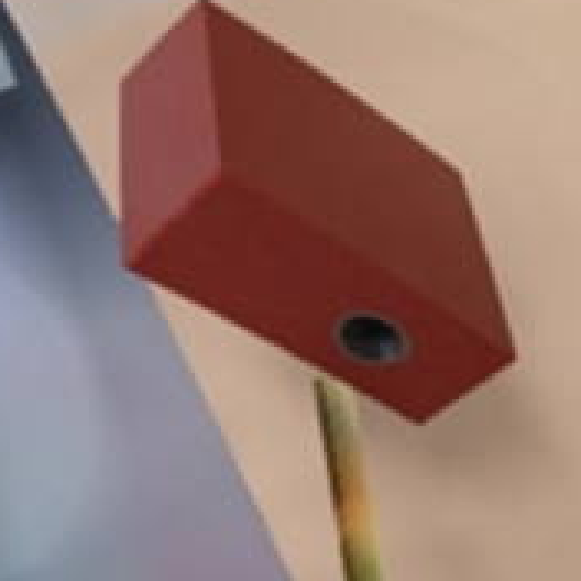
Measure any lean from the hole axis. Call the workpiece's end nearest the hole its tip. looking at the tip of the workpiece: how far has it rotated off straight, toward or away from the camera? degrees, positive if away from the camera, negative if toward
-15°

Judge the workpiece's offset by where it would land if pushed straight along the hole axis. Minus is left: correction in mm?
6 mm

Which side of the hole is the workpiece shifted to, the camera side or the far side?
The camera side, 5 mm.

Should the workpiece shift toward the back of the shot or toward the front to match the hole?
Toward the back

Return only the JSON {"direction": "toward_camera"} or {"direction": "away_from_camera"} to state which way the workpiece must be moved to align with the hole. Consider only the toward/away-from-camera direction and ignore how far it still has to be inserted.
{"direction": "away_from_camera"}
